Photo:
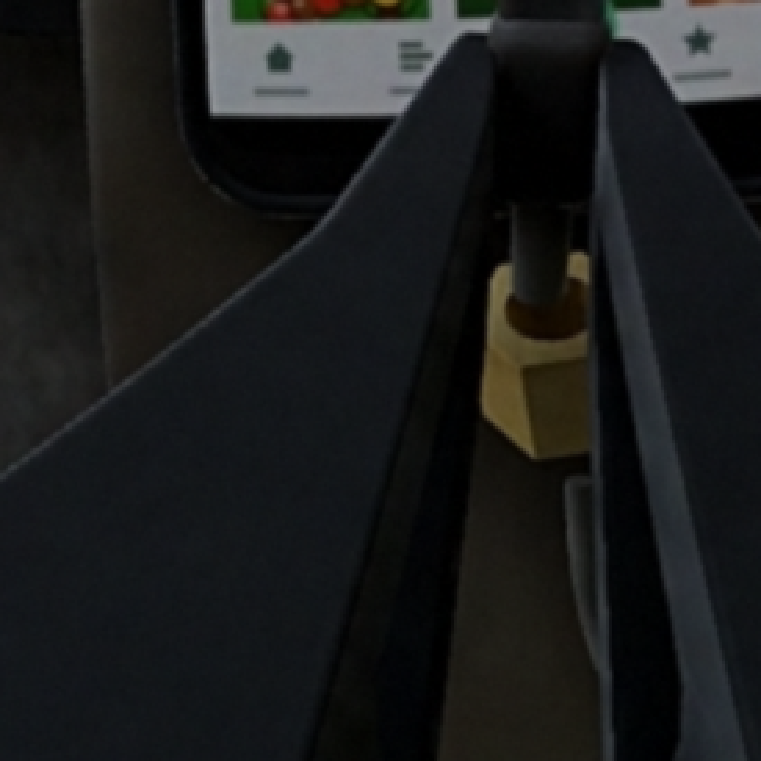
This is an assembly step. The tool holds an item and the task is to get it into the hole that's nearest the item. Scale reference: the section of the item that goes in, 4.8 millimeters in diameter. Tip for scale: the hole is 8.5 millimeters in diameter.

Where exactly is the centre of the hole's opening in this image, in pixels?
(552, 307)

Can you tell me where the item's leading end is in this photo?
(538, 286)

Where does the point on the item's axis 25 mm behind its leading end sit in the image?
(549, 62)

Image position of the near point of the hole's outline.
(557, 341)

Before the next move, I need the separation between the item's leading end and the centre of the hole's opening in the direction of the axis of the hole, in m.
0.0058 m

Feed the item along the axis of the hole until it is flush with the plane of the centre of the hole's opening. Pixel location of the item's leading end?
(545, 329)

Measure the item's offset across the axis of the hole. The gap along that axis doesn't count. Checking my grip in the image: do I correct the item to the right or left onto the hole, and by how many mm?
Right, 0.9 mm

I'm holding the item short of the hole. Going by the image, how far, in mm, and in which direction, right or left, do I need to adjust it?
0.9 mm, right

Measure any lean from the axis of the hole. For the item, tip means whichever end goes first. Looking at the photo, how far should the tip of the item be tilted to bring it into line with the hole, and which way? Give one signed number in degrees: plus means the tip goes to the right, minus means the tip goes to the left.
7.0°

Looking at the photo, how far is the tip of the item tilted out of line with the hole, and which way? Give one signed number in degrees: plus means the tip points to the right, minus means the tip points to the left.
-7.0°

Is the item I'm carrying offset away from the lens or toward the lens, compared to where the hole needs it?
It's offset toward the lens.

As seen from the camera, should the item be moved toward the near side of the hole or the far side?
far

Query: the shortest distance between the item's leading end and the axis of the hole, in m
0.0028 m
